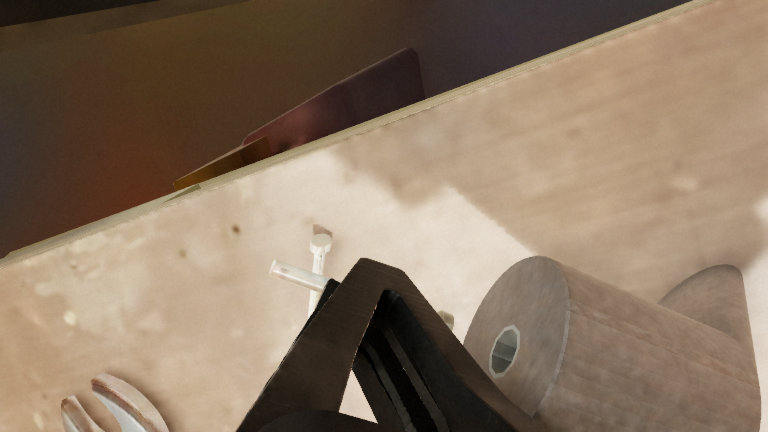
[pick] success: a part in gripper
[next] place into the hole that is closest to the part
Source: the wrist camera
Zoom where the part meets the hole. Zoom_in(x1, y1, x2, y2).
zoom_in(410, 290, 540, 420)
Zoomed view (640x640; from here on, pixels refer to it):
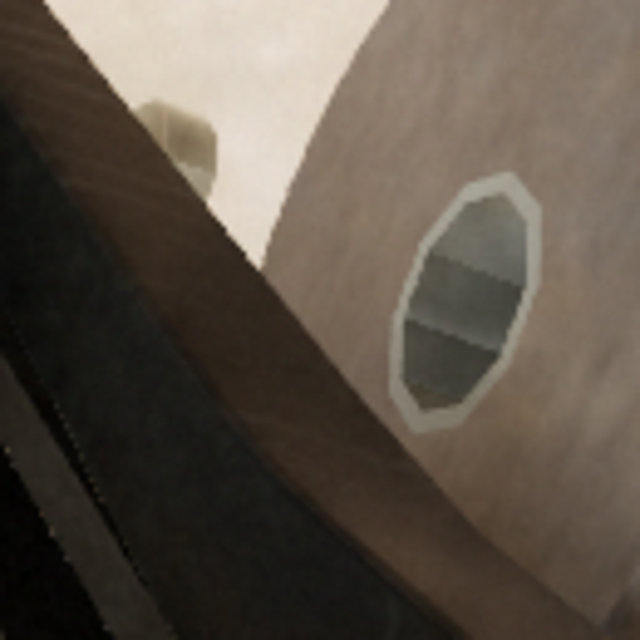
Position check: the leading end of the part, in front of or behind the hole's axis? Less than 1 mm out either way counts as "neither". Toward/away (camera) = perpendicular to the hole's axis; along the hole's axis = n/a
Behind
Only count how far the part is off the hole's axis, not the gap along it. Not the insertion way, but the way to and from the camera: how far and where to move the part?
5.7 mm closer to the camera
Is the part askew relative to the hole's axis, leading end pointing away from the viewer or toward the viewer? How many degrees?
0 degrees
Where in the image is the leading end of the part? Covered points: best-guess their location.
[186, 189]
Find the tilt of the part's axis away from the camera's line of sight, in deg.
68 degrees
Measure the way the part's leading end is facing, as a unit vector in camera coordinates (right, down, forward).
[0.91, 0.35, 0.25]
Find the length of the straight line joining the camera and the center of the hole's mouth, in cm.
15.9 cm
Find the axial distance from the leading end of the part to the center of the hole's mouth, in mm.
11.5 mm
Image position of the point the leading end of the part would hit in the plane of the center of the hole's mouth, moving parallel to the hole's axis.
[410, 274]
